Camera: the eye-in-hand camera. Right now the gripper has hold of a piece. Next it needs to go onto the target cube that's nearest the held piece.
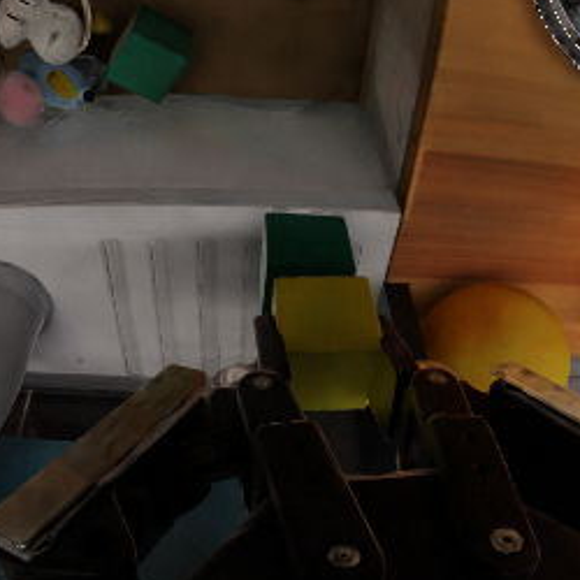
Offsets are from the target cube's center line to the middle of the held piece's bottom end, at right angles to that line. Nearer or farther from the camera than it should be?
nearer

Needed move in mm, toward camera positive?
-7 mm

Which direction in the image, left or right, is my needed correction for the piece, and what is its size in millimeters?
Left, 3 mm

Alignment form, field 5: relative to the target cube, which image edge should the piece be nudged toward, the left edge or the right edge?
Left edge

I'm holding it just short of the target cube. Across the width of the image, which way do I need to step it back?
To the left.
